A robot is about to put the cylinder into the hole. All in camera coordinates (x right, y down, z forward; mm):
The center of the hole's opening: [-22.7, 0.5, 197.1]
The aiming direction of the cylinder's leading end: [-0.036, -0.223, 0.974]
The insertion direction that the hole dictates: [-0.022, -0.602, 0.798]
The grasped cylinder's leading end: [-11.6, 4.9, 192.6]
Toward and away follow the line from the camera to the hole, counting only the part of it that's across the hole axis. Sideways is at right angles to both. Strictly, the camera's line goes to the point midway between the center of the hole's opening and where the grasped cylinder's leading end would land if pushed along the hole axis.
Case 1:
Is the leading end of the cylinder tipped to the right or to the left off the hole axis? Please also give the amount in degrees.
2° right

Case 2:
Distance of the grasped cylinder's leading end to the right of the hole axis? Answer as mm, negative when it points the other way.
11

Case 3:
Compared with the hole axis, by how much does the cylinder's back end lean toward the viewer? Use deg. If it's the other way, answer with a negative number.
24
